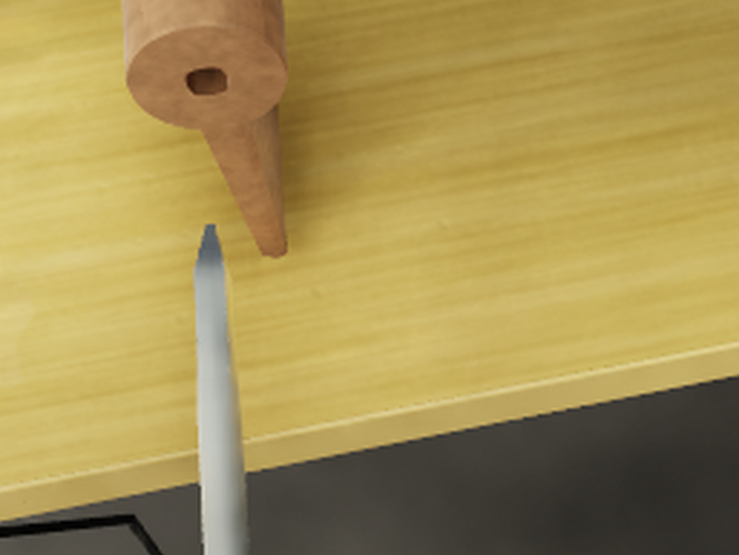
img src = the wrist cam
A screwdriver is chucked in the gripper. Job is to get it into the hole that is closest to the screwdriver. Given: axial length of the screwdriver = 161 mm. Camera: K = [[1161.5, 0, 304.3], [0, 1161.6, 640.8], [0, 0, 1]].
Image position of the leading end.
(210, 226)
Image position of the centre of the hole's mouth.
(207, 81)
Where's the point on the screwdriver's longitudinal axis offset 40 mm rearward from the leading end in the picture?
(225, 533)
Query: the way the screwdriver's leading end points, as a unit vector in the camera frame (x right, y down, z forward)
[-0.05, -1.00, 0.05]
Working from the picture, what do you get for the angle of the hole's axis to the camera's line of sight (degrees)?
54 degrees
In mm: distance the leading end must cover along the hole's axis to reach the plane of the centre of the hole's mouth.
20.6 mm
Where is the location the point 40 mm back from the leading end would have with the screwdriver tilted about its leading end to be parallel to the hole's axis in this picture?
(226, 525)
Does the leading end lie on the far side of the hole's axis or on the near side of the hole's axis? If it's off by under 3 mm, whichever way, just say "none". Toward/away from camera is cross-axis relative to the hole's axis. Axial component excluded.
none
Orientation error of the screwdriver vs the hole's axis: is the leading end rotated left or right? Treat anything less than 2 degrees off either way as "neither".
neither
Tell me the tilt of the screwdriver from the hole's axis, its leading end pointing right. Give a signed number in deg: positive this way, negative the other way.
0
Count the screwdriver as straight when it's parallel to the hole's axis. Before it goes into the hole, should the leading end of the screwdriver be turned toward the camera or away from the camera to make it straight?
away
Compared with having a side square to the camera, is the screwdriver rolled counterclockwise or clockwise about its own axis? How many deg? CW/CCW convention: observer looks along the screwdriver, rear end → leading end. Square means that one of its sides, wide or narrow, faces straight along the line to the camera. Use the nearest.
Can't tell exactly from this view: somewhere between 4 degrees clockwise and 24 degrees counterclockwise. I'd look again from closer, or from another side.
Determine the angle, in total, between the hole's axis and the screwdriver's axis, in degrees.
7 degrees
